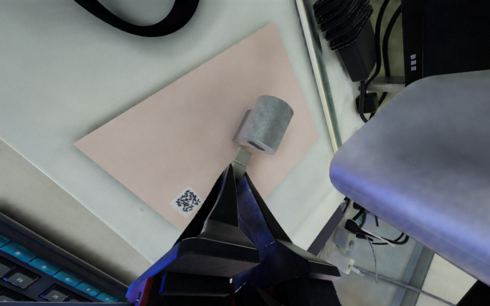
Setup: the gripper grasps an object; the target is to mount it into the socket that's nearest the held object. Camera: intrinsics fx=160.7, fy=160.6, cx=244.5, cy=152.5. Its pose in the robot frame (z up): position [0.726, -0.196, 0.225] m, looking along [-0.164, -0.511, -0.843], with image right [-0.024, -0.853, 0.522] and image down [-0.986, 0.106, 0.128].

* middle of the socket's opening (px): (256, 146)
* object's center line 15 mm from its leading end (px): (238, 166)
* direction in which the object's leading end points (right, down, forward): [0.41, -0.90, 0.14]
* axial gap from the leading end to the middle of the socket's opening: 6.9 mm
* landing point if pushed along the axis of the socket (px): (249, 142)
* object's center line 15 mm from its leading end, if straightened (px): (237, 166)
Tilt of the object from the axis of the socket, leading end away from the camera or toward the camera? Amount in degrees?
away, 1°
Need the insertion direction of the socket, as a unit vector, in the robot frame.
[0.85, -0.53, 0.00]
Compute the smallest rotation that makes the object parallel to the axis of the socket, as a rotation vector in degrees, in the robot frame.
[-1, -1, -1]
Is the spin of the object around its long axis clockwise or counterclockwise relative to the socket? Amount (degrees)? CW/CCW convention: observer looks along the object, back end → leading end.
Unclear from this view: somewhere between 1° counterclockwise and 29° counterclockwise. A closer look or another angle would help.
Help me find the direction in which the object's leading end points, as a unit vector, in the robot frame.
[0.85, -0.52, -0.02]
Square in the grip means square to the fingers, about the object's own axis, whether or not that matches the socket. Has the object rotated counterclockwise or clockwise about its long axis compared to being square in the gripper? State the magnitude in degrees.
Can't tell exactly from this view: probably between 9° clockwise and 19° counterclockwise. A closer look or another angle would help.
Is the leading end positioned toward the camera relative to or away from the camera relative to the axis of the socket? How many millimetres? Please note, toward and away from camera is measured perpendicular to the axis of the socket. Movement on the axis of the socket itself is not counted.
Can't tell exactly from this view: probably between 4.0 mm toward and 14.0 mm away. A closer look or another angle would help.
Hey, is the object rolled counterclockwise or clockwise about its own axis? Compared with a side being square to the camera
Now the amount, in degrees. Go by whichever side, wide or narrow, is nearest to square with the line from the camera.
Hard to tell from this view: somewhere between 38° clockwise and 11° clockwise. A closer look or another angle would help.
